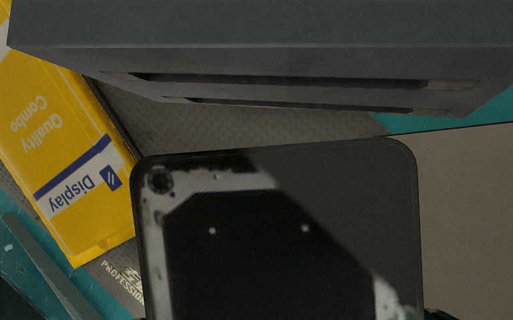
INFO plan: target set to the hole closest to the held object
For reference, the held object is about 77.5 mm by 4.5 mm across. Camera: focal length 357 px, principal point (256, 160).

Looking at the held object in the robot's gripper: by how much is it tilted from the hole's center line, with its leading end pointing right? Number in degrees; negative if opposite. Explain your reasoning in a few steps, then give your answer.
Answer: Leading end at (261, 146)
30 mm back along its center line: (270, 253)
If it were straight, that would be at (248, 257)
The difference has a component of 21.9 px right
At about 3.68 px/mm, that's 21.9 / 3.68 = 6.0 mm
Its back end leans asin(6.0 / 30) = 12° that way, so its leading end points left
So: -12
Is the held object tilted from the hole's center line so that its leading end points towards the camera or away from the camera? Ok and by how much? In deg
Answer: Towards, 7 degrees
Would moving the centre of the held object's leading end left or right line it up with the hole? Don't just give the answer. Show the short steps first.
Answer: Leading end at (261, 146), hole at (262, 80)
Gap along the axis ≈ 17.8 mm
Pushed straight in, it lands at (268, 81)
Its miss has a component of 6.5 px right
Scale that way ≈ 3.7 px/mm
Offset = 6.5 / 3.7 = 1.8 mm
So: Left
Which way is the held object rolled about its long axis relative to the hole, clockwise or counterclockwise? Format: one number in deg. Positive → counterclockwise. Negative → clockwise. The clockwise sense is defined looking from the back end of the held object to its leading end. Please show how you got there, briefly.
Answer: Across its leading end, its midline runs from (143, 155) to (395, 135)
Matched to the hole, that would run from (152, 153) to (398, 136)
So it's rolled about 9° clockwise
So: -9
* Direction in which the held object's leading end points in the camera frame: [-0.09, -0.99, -0.10]
